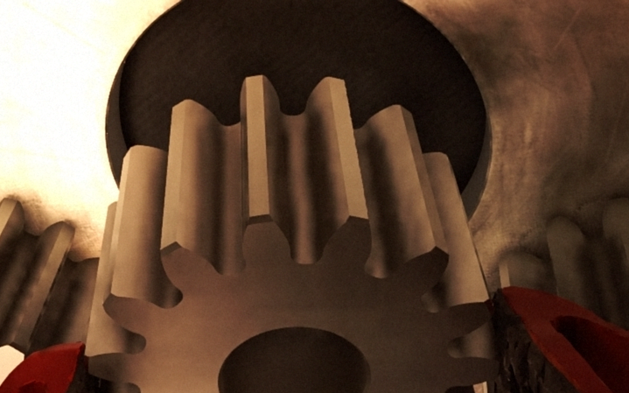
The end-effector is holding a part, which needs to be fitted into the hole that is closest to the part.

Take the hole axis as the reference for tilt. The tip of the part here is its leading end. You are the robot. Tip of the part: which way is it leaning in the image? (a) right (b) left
b

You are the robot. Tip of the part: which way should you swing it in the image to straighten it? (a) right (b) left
a

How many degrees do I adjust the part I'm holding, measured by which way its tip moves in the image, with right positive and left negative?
7.5°
